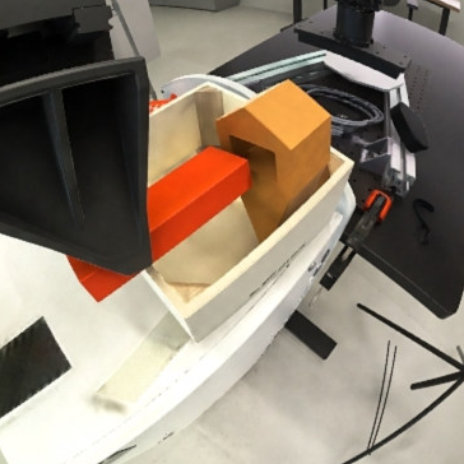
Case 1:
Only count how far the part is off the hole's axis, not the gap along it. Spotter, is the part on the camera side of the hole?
No
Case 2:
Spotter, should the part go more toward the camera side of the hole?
Yes
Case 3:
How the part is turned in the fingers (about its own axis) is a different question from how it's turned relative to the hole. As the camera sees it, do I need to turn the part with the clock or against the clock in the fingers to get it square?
against
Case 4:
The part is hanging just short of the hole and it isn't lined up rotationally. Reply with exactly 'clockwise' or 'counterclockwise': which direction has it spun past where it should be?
counterclockwise
